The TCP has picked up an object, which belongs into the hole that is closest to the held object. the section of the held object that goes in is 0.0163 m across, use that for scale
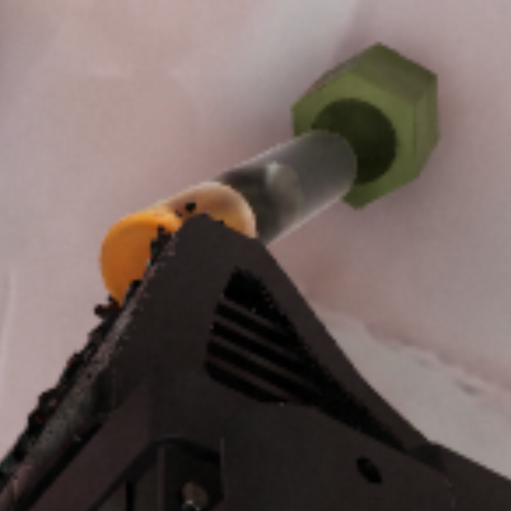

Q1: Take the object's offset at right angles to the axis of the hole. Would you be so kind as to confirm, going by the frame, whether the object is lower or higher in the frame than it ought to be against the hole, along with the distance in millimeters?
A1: Lower, 4.8 mm

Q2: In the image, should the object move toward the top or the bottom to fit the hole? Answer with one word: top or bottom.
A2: top

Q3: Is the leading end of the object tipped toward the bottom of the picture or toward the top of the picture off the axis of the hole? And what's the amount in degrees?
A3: 7° down

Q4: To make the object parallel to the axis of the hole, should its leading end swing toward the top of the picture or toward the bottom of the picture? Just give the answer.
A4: up

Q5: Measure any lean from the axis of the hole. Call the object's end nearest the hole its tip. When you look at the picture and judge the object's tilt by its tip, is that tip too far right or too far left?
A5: The tip is too far right.

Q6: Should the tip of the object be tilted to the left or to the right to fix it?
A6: The tip should be tilted to the left.
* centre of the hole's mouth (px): (352, 141)
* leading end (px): (324, 164)
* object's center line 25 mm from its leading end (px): (284, 186)
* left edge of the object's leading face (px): (291, 159)
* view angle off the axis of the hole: 22°
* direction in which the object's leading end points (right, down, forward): [0.41, -0.06, 0.91]
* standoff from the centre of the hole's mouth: 4.0 mm
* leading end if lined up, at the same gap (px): (348, 146)
